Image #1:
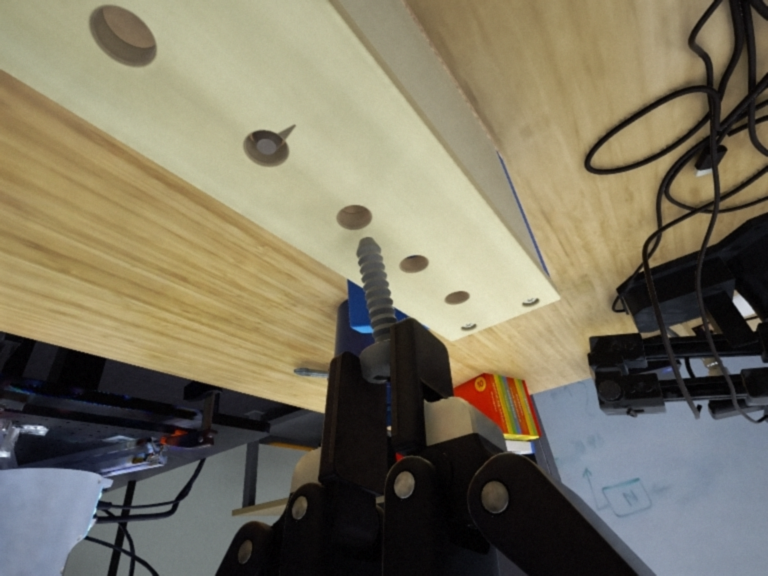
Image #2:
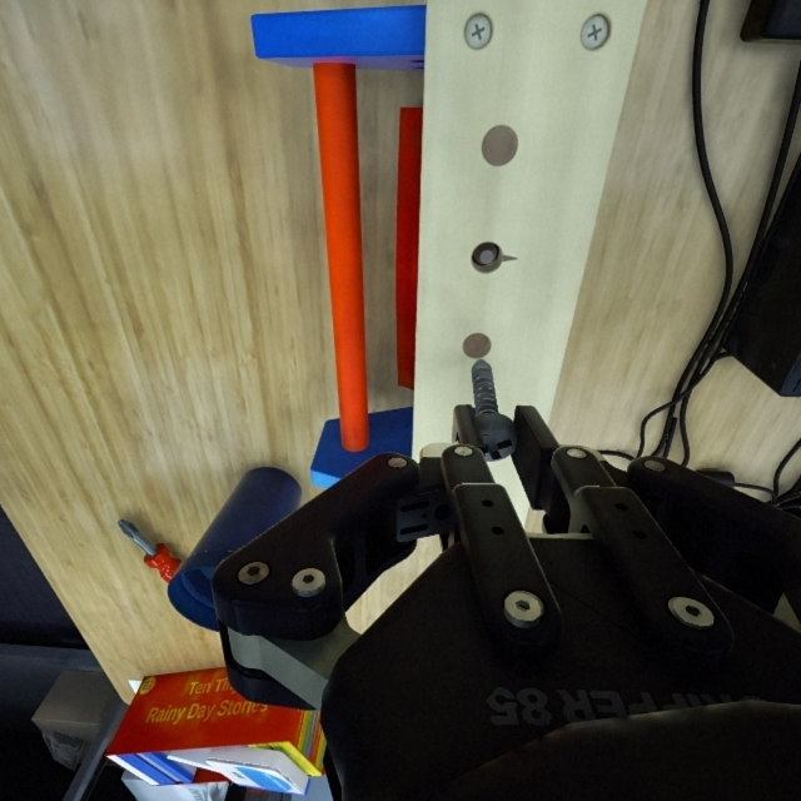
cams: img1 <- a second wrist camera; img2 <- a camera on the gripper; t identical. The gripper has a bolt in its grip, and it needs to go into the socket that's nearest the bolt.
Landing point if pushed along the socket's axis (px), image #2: (478, 354)
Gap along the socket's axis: 9 mm
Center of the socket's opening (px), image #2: (476, 346)
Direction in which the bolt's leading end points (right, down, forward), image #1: [-0.19, -0.88, 0.44]
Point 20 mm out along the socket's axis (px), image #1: (358, 261)
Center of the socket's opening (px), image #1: (354, 218)
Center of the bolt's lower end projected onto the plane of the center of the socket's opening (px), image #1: (364, 222)

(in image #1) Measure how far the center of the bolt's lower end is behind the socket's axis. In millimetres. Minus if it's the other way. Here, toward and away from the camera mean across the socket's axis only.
+3

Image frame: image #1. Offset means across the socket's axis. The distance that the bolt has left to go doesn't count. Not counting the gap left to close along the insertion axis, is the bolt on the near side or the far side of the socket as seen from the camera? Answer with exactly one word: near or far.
far
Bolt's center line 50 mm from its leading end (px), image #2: (491, 447)
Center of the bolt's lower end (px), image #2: (480, 364)

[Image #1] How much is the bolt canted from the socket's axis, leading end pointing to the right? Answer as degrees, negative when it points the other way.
-5

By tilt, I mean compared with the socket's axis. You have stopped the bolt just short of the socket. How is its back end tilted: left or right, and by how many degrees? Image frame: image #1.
Right, 5°
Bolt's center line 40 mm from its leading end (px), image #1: (388, 345)
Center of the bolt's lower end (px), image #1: (366, 241)
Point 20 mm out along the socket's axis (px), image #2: (481, 367)

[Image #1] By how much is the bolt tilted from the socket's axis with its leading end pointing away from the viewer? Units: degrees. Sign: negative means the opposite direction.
-7

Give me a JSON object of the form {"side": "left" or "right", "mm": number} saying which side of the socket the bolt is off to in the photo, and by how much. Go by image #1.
{"side": "right", "mm": 4}

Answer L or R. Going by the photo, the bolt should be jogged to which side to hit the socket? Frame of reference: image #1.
L

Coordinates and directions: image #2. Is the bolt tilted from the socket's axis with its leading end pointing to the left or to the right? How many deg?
Right, 2°

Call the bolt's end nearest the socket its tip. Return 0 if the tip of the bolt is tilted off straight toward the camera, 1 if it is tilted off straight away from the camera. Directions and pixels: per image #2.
0

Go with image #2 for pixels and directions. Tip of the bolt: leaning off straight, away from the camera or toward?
Toward
